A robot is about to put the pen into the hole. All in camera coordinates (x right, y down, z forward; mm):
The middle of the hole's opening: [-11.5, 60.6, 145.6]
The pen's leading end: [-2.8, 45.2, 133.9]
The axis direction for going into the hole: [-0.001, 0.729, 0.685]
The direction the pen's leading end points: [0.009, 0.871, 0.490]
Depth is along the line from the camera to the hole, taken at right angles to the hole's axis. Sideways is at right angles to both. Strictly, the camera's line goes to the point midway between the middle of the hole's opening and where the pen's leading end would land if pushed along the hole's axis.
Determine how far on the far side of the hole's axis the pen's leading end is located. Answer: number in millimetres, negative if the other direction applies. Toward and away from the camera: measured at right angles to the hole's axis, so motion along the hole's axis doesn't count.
1.1
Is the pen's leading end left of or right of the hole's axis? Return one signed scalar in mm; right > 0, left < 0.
8.9
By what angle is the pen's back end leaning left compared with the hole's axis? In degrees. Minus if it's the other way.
-1
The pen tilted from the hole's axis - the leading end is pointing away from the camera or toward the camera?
Toward
